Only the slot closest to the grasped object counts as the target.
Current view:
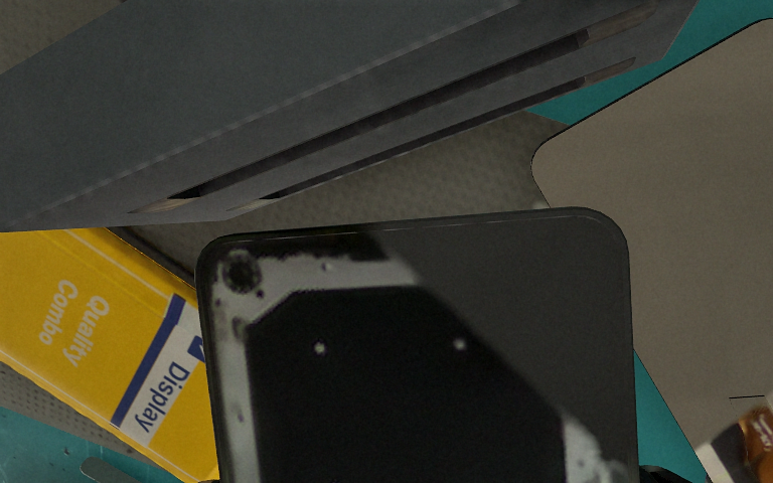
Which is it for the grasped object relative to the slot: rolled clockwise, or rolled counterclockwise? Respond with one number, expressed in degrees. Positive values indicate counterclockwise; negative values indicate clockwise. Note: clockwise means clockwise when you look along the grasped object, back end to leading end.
-9
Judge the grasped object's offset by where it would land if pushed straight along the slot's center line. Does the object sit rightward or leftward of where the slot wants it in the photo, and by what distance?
Rightward, 2 mm
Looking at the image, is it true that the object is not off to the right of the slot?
No
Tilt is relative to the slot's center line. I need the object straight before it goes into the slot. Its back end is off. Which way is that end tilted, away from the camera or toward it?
Away from the camera.
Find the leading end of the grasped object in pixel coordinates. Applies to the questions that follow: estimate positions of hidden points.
x=393, y=220
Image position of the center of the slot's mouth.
x=356, y=128
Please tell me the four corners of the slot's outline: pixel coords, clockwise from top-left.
x=164, y=198, x=590, y=26, x=589, y=43, x=194, y=199
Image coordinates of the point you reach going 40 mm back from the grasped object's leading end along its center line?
x=412, y=434
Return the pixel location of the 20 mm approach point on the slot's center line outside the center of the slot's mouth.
x=388, y=235
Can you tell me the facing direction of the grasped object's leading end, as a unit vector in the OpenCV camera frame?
[-0.09, -0.99, -0.10]
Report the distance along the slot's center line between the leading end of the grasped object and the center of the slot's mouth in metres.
0.018 m
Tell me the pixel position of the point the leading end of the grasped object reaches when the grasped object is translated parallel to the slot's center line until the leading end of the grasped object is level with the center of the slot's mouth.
x=365, y=126
